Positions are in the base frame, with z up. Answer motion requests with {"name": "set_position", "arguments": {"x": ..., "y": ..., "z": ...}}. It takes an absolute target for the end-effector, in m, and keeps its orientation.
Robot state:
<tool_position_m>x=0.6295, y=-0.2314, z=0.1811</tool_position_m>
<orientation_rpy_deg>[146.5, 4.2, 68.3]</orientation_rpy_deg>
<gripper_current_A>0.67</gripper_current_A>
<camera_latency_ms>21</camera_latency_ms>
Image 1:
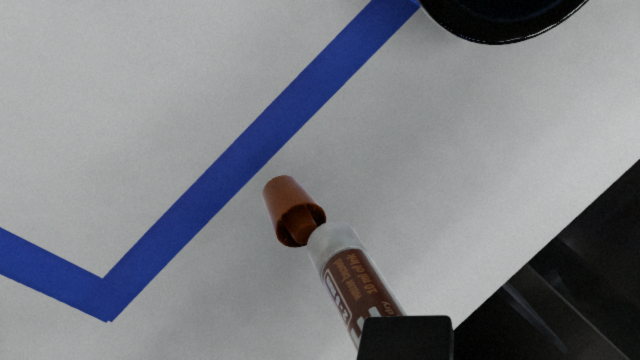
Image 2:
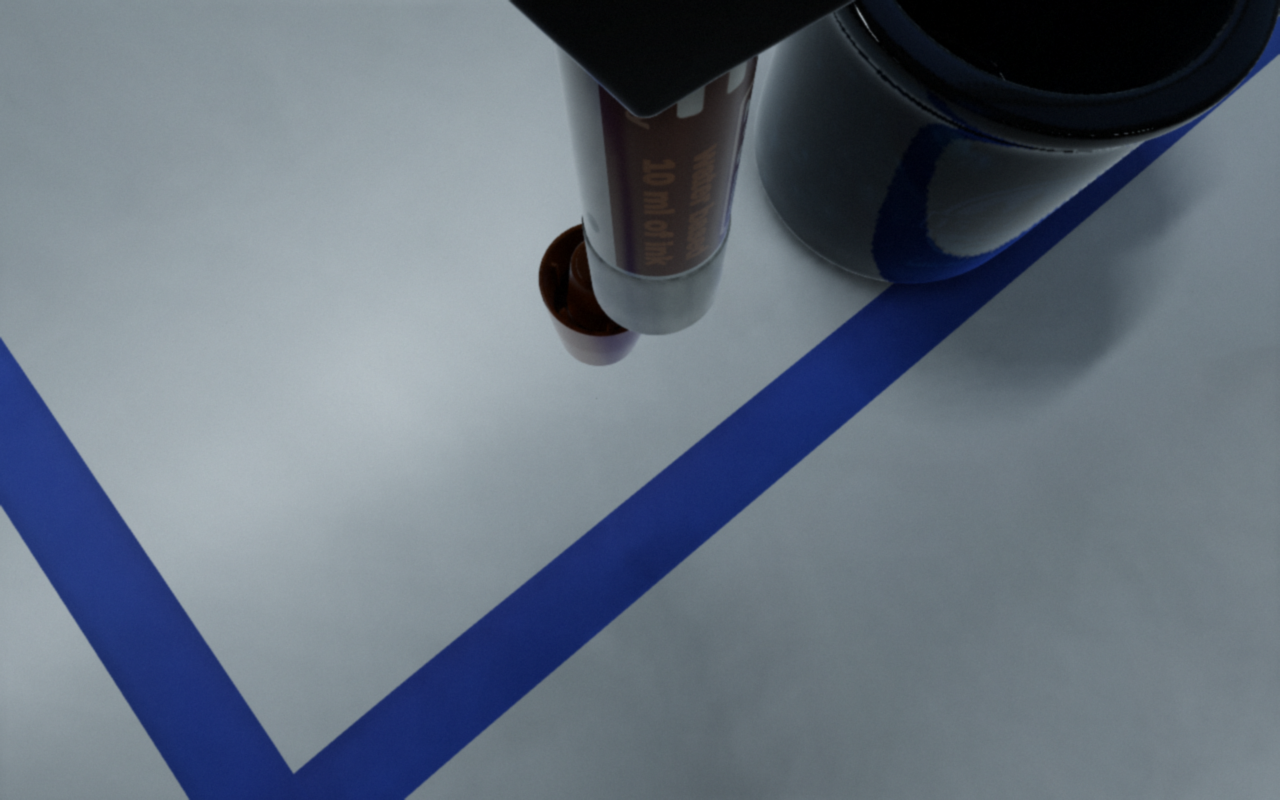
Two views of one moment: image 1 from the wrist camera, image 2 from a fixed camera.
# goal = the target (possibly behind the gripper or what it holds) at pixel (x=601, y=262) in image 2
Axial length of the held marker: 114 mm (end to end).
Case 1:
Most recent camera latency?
21 ms
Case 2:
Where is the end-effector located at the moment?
x=0.6295, y=-0.2314, z=0.1811
